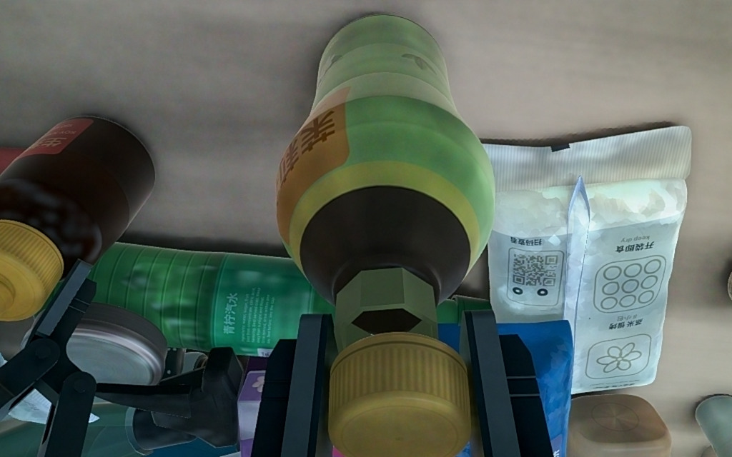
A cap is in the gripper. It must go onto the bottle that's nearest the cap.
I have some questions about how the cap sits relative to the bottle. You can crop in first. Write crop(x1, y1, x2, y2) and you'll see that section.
crop(270, 237, 490, 457)
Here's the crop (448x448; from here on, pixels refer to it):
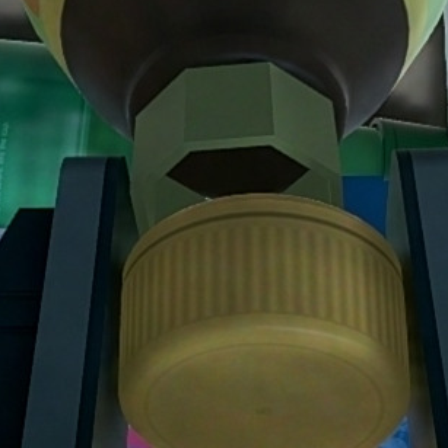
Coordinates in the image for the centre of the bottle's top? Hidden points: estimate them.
x=239, y=214
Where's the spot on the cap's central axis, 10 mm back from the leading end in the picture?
x=263, y=356
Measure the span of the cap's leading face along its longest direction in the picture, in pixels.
279
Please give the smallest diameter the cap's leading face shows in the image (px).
168
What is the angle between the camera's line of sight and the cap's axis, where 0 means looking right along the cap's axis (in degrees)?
54
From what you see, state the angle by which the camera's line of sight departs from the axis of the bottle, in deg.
47
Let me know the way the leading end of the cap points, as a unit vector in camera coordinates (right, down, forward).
[0.03, -0.63, 0.77]
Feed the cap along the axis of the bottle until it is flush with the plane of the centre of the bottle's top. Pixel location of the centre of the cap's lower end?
x=259, y=232
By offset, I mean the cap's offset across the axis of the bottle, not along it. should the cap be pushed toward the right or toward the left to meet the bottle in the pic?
toward the left
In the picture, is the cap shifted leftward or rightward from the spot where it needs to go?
It's shifted rightward.
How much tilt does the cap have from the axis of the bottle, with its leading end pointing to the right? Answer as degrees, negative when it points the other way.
1
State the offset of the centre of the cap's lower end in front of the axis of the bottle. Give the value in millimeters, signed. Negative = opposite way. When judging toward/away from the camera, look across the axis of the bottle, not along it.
-3.1
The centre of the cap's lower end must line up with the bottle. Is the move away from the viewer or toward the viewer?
Toward
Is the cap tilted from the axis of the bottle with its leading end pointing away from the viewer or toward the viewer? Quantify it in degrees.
4° toward
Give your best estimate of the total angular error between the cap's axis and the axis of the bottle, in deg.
4
